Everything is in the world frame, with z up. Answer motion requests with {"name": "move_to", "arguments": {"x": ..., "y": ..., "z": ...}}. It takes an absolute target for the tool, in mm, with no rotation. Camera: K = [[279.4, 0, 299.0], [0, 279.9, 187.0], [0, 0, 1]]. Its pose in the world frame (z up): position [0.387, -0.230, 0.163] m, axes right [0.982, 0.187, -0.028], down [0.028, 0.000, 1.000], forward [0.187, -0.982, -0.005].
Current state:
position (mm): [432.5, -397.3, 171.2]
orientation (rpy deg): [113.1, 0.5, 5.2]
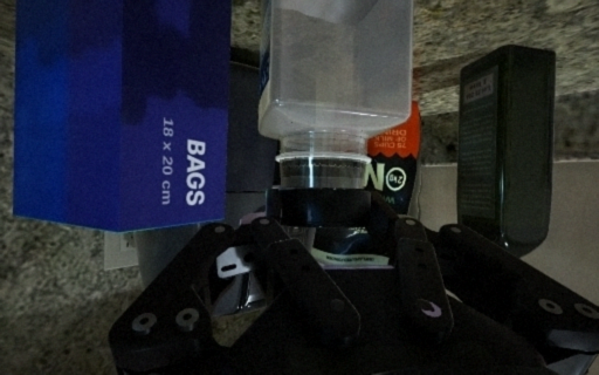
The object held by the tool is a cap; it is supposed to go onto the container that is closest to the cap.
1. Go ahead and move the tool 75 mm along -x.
{"name": "move_to", "arguments": {"x": 357.5, "y": -397.3, "z": 171.2}}
